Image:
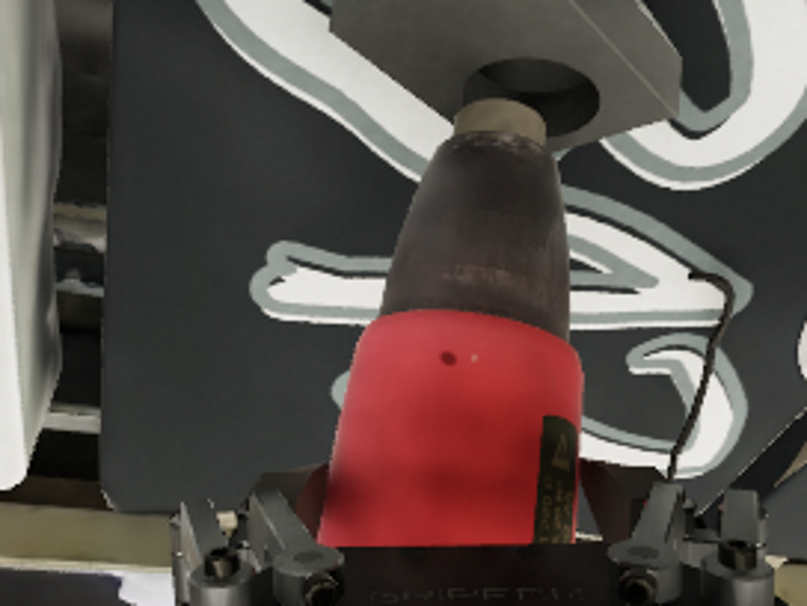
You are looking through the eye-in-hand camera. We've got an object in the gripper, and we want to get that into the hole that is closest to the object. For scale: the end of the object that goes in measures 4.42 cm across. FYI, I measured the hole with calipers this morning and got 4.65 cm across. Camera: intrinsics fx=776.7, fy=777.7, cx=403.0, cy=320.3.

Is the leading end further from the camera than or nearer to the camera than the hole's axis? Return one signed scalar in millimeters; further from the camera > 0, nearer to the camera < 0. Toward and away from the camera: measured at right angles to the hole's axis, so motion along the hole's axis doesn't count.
9.9
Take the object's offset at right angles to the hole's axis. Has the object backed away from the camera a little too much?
Yes
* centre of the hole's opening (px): (529, 101)
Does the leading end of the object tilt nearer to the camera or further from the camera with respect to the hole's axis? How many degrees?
further, 1 degree
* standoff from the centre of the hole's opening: 3.9 mm
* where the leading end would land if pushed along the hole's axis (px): (501, 115)
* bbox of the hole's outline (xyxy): [461, 57, 600, 138]
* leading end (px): (499, 124)
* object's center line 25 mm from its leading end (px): (491, 188)
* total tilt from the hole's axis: 1 degree
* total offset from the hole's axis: 13.4 mm
